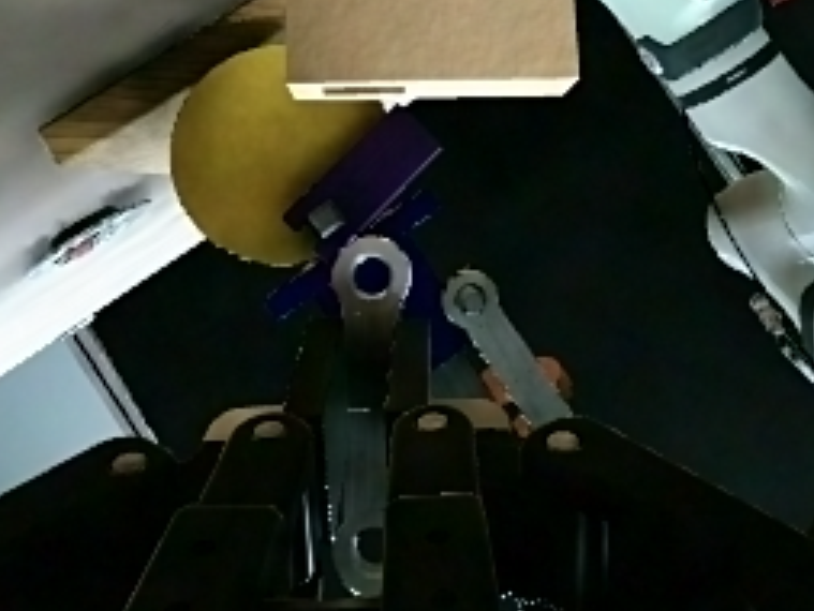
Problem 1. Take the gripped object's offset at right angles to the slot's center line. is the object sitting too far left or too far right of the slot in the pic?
too far right
